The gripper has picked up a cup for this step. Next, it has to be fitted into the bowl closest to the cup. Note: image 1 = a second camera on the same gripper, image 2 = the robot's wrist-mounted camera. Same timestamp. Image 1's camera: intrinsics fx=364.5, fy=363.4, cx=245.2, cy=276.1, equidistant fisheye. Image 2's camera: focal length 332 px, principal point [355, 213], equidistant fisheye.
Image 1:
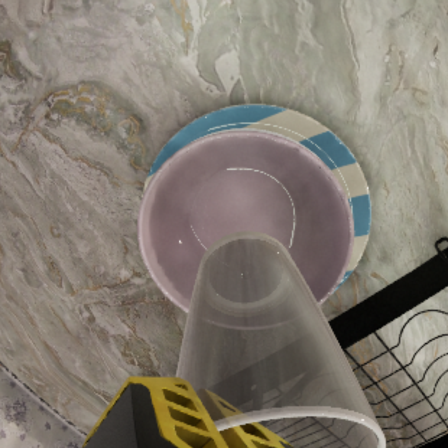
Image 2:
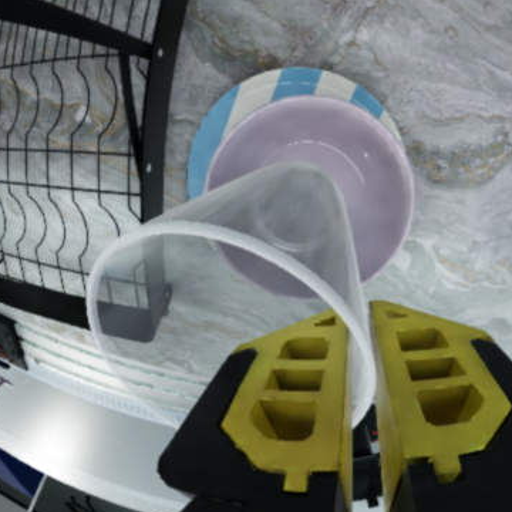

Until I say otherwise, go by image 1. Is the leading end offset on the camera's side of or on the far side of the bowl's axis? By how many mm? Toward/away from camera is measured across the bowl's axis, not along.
9.9 mm to the far side

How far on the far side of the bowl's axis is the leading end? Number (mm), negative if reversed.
+9.9

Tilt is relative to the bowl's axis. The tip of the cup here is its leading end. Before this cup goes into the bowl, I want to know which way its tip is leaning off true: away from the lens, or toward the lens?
Toward the lens

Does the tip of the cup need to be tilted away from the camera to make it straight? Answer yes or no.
yes

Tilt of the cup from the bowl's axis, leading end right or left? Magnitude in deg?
9° left

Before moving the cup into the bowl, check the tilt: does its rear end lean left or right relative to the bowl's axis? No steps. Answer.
right
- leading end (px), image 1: [245, 272]
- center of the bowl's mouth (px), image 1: [243, 243]
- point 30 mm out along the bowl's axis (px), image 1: [239, 263]
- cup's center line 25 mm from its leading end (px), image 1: [249, 295]
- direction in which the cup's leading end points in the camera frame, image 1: [-0.08, -0.55, 0.83]
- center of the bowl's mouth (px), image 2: [310, 206]
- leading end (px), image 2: [296, 207]
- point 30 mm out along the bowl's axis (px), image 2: [311, 219]
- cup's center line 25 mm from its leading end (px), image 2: [288, 221]
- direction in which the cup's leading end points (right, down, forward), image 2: [0.00, -0.33, 0.94]
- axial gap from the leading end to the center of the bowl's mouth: 22.2 mm
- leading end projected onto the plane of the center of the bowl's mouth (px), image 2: [296, 198]
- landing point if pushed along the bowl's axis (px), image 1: [248, 256]

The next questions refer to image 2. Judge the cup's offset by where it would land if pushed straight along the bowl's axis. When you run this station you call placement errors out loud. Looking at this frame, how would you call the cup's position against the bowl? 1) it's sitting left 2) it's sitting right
1

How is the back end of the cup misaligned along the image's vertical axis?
Tilted down

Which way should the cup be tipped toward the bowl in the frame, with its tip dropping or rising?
dropping
